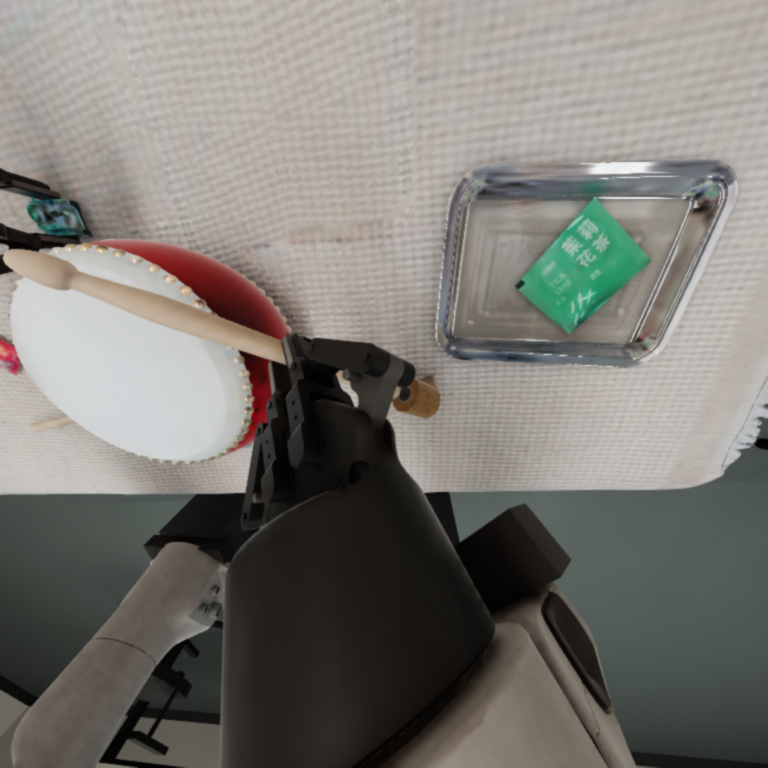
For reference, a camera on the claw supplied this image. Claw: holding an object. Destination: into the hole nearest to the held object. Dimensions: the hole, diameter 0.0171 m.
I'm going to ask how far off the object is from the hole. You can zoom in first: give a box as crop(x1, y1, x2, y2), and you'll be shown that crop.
crop(340, 330, 440, 430)
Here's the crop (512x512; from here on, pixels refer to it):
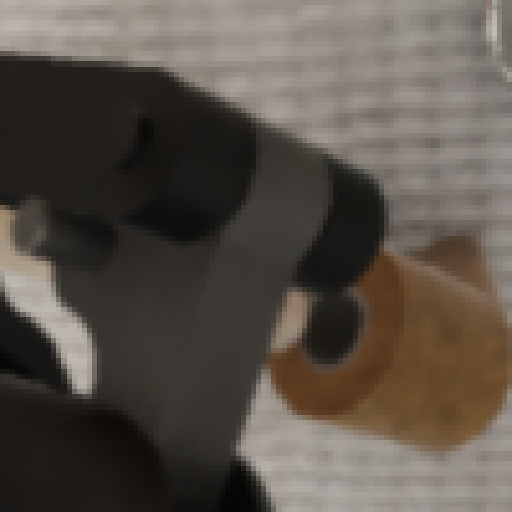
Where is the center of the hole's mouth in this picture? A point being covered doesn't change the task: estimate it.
(332, 326)
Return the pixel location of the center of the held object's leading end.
(285, 318)
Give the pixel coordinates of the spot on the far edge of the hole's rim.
(306, 317)
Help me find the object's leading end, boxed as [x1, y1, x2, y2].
[259, 284, 311, 352]
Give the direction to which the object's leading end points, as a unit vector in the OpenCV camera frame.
[0.69, 0.25, 0.68]
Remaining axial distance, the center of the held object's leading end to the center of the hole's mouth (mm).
15.9 mm
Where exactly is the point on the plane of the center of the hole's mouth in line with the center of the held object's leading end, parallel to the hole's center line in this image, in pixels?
(334, 336)
